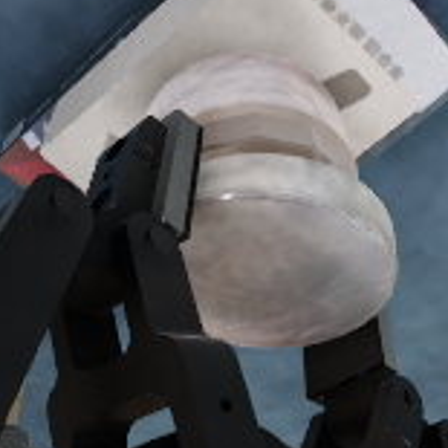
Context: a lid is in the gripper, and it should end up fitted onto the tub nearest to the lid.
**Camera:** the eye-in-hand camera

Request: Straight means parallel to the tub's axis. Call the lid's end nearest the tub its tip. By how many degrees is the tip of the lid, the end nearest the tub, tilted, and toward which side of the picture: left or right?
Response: 8° to the right
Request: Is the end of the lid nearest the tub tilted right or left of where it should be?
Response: right
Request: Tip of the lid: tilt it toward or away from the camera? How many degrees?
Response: Away, 5°
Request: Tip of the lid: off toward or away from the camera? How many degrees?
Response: Toward, 5°
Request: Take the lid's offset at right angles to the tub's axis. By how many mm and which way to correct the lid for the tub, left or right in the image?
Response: 3 mm left
